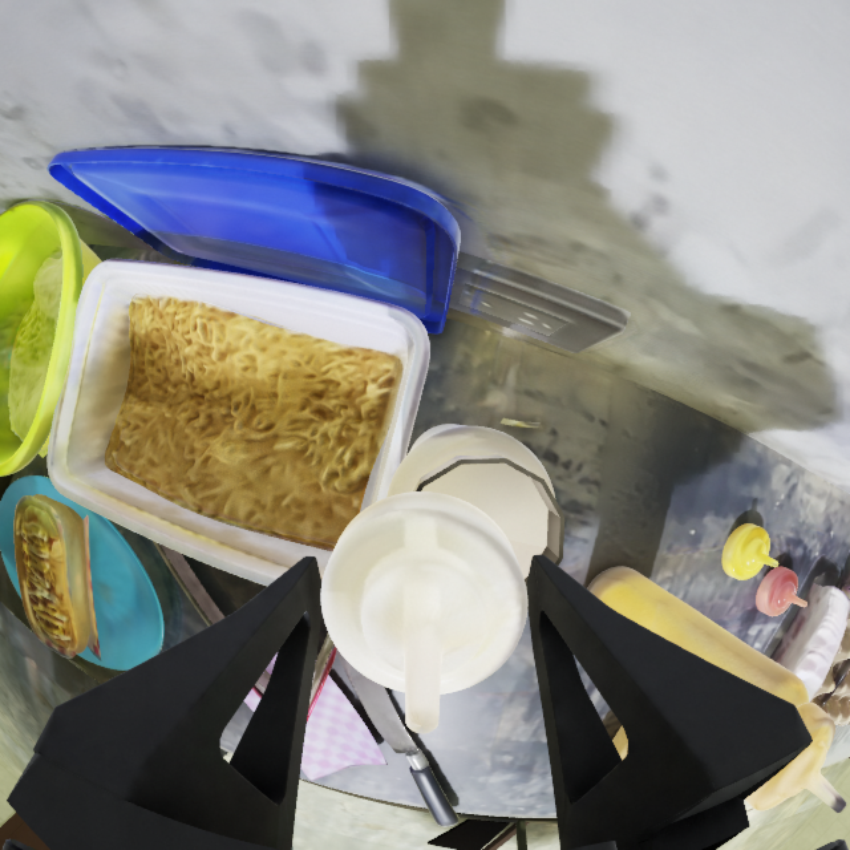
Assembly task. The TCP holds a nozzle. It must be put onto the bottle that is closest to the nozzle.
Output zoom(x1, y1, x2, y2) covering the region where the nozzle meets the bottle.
zoom(210, 360, 660, 810)
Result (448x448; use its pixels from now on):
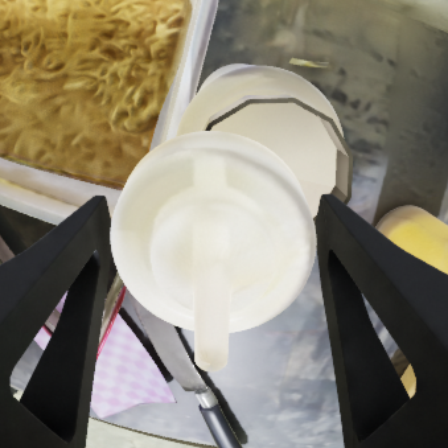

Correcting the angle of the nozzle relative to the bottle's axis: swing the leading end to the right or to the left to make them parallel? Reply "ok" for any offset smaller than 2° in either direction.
ok

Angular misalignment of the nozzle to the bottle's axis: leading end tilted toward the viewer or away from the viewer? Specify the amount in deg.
Toward, 5.4°

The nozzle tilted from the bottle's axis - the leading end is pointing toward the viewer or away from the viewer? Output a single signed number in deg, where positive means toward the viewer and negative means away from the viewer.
5.4

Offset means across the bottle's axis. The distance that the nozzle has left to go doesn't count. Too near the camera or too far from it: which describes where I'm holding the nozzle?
Too far from it.

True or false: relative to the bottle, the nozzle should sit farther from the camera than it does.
False
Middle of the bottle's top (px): (272, 181)
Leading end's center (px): (213, 224)
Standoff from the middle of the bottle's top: 5 mm
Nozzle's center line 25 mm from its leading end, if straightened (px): (212, 265)
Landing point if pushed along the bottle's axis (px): (213, 219)
